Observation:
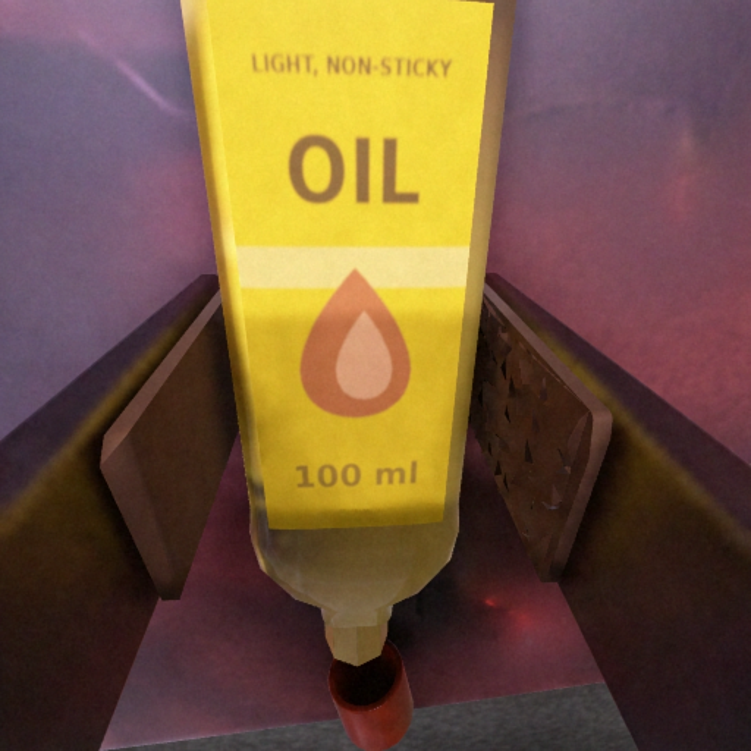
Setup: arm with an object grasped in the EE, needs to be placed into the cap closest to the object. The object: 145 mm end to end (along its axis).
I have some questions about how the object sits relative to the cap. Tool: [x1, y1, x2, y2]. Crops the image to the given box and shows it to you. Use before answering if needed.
[150, 441, 460, 751]
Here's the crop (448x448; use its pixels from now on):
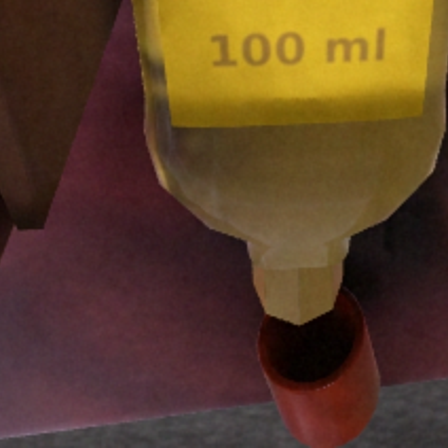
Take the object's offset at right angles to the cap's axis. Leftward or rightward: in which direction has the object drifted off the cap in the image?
Rightward
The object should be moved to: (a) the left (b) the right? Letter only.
a
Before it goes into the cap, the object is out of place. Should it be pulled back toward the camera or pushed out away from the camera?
Pulled back
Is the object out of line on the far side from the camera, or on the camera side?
On the far side from the camera, 1.3 mm.
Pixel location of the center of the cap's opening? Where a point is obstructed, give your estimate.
(309, 330)
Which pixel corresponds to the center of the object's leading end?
(298, 279)
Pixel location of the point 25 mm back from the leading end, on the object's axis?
(297, 177)
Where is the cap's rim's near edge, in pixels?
(325, 378)
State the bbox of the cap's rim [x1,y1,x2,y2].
[264, 284, 355, 382]
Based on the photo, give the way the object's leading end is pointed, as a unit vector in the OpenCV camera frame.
[-0.01, 0.91, 0.42]
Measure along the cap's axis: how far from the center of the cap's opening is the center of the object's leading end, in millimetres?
12.1 mm
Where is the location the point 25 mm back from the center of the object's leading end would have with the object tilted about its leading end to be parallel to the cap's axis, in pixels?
(265, 180)
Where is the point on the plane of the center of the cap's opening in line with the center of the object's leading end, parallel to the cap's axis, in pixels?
(311, 321)
